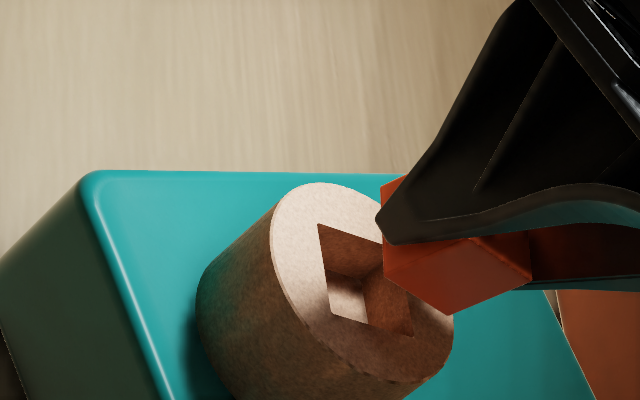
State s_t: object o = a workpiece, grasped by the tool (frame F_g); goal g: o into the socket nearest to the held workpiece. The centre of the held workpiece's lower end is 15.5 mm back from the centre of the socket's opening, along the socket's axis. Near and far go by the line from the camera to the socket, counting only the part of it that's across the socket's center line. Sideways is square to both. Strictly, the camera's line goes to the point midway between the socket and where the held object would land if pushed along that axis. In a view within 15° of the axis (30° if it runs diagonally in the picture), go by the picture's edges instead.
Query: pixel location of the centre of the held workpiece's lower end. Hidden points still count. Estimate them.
(412, 251)
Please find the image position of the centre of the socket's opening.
(365, 280)
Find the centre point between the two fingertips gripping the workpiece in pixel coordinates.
(421, 257)
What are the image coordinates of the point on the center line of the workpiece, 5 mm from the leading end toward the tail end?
(427, 245)
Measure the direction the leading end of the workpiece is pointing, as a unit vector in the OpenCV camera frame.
[-0.77, 0.37, 0.53]
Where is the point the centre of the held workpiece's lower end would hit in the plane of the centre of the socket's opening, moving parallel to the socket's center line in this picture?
(378, 279)
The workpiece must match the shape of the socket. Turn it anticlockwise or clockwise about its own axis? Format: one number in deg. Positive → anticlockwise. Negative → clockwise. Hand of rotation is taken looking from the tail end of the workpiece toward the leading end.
3
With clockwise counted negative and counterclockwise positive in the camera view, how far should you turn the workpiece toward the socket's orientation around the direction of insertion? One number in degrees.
+3°
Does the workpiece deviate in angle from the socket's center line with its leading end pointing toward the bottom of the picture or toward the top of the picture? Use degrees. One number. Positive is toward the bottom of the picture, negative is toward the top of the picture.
-13
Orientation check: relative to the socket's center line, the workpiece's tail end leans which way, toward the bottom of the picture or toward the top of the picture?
down
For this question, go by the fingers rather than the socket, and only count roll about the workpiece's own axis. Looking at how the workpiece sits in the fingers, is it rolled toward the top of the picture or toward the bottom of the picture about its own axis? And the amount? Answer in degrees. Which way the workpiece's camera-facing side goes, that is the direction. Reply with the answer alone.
0°
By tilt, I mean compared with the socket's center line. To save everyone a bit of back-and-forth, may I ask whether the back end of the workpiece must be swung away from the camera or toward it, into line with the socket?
Toward
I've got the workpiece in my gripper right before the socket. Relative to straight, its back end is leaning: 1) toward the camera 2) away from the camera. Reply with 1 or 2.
2
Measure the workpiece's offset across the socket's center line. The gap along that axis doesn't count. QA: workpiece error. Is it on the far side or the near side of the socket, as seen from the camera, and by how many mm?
Far side, 4.8 mm
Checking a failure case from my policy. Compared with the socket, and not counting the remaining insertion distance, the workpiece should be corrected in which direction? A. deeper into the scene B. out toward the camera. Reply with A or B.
B
